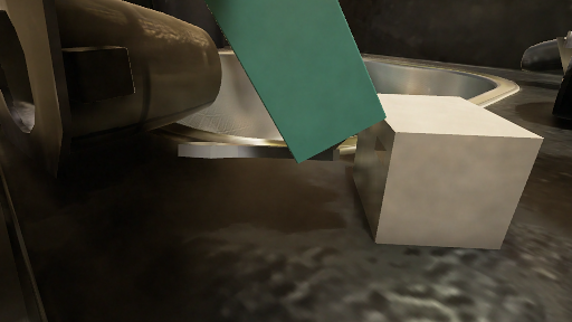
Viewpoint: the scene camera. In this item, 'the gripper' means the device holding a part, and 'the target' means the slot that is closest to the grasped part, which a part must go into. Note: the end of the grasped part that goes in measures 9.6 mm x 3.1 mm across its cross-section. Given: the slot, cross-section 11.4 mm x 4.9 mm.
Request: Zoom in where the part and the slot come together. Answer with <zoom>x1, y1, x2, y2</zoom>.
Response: <zoom>160, 20, 430, 290</zoom>
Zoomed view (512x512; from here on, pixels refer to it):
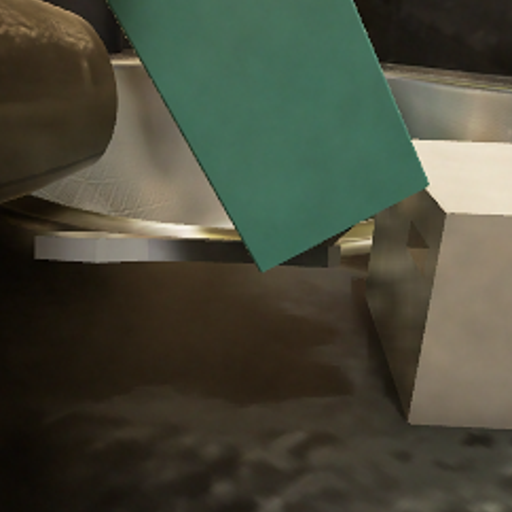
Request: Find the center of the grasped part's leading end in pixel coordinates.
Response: (339, 254)
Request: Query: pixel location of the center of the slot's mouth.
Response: (416, 246)
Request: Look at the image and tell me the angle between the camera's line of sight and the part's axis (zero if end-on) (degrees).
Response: 81.9°
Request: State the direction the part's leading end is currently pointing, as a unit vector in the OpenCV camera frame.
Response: [1.00, 0.04, -0.02]
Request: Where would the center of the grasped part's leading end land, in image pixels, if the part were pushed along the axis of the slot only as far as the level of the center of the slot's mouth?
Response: (426, 258)
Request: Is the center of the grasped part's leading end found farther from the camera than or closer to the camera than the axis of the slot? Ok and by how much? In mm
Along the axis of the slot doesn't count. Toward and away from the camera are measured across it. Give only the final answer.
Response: closer, 5.6 mm
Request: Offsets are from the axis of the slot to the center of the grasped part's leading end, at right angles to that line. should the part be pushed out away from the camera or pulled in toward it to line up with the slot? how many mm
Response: pushed out away from the camera, 5.6 mm
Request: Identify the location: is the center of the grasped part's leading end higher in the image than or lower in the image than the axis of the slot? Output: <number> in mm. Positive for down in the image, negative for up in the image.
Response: 1.7
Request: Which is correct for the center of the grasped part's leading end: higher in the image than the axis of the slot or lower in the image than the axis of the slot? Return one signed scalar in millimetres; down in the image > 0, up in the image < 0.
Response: 1.7
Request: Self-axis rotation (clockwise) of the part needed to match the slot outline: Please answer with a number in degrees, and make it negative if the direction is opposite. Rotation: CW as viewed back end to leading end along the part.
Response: 19.2
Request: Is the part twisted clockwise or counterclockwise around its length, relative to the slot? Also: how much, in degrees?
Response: counterclockwise, 19.2°
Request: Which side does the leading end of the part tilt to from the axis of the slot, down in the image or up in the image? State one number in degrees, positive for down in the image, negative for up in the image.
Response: -0.3
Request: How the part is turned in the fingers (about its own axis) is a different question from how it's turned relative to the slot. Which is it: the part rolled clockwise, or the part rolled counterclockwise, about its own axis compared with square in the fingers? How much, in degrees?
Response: counterclockwise, 12.7°
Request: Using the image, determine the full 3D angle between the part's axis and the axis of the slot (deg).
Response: 0.3°
